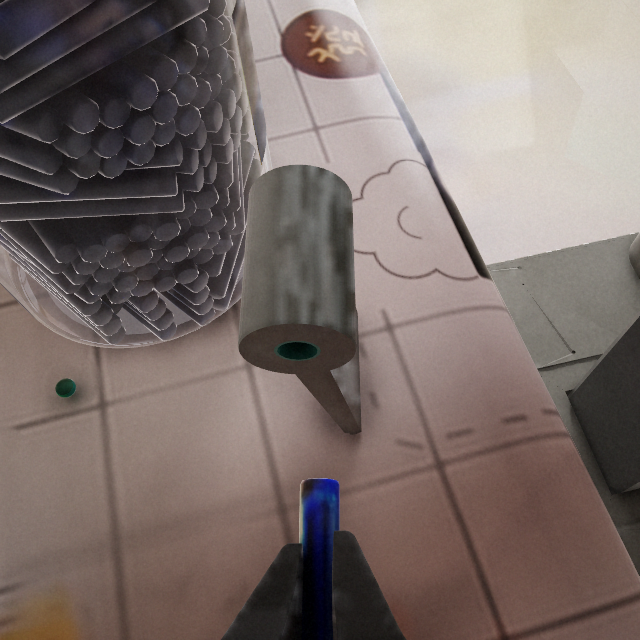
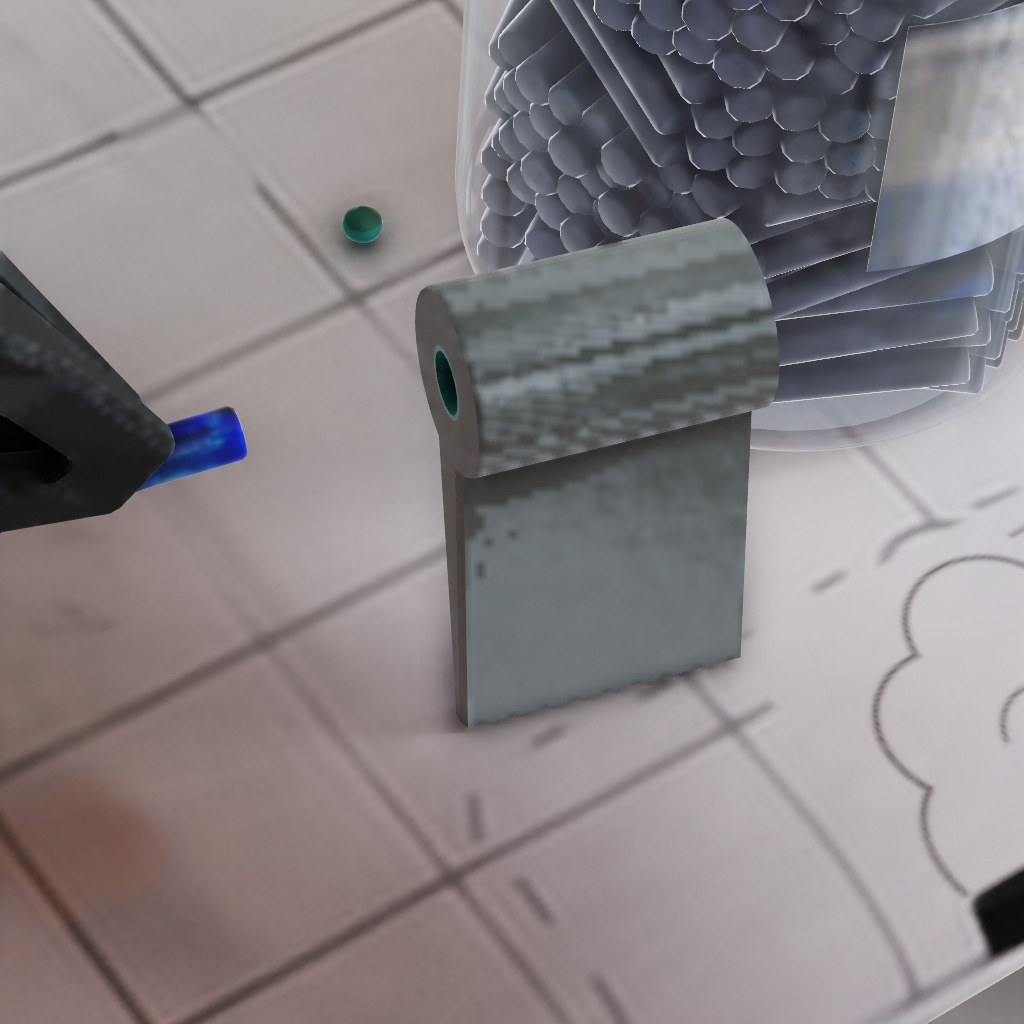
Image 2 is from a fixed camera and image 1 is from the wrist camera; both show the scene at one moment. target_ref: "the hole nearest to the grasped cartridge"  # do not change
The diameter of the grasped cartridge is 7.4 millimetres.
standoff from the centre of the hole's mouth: 30 mm

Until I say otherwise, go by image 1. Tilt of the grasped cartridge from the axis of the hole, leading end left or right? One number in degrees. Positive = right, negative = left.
0

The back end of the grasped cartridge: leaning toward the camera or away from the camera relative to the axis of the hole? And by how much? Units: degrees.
6 degrees away

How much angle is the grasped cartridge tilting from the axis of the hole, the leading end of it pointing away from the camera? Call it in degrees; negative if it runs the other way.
-6
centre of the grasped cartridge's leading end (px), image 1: [319, 480]
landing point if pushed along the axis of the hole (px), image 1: [320, 336]
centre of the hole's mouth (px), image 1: [297, 351]
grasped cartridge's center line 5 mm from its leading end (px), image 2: [203, 441]
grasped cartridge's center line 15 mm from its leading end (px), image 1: [319, 566]
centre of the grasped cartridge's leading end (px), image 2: [240, 430]
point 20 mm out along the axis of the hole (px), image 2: [304, 416]

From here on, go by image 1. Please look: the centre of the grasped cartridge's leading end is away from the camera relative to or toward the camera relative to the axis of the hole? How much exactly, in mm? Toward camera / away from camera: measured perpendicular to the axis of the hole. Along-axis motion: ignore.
7 mm toward
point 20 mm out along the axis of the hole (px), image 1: [295, 438]
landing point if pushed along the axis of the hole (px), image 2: [461, 378]
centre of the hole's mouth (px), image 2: [446, 383]

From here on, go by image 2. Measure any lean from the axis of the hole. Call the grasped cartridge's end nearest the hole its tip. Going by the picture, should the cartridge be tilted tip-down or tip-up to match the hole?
tip-down
